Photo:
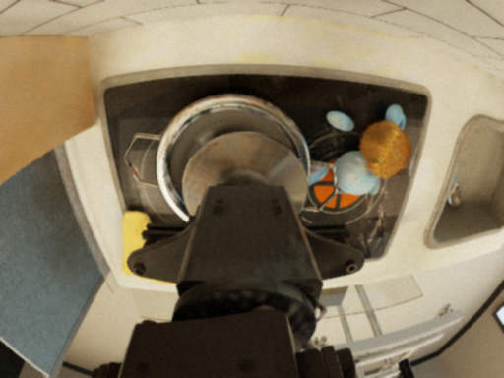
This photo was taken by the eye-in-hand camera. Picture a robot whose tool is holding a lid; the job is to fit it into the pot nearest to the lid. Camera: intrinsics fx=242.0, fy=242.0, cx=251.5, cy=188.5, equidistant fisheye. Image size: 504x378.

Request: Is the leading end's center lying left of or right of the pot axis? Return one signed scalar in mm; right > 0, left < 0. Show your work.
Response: Leading end at (244, 193), pot at (231, 175)
Gap along the axis ≈ 3.4 mm
Pushed straight in, it lands at (244, 190)
Its miss has a component of 13.9 px right
Scale that way ≈ 1.54 px/mm
Offset = 13.9 / 1.54 = 9.0 mm
=> 9.0

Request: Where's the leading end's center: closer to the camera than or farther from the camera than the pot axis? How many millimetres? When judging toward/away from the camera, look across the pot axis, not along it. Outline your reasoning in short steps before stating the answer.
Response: Leading end at (244, 193), pot at (231, 175)
Gap along the axis ≈ 3.4 mm
Pushed straight in, it lands at (244, 190)
Its miss has a component of 15.0 px farther from the camera
Scale that way ≈ 1.36 px/mm
Offset = 15.0 / 1.36 = 11.0 mm
=> farther, 11.0 mm

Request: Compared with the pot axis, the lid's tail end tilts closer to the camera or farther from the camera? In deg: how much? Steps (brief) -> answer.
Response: If it were straight, the lid would be seen about 30° from end-on
It's seen about 31° from end-on
Its tail end leans 31 - 30 = 1° farther from the camera, so its leading end points closer to the camera
=> farther, 1 degree

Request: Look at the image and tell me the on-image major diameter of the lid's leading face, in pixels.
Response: 126 px

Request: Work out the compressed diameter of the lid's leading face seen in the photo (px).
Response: 109 px

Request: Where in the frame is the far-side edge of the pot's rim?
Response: (230, 230)

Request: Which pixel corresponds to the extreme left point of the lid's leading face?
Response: (181, 191)

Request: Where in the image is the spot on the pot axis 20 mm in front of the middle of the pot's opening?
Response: (229, 190)

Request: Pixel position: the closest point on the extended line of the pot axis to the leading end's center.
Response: (231, 177)
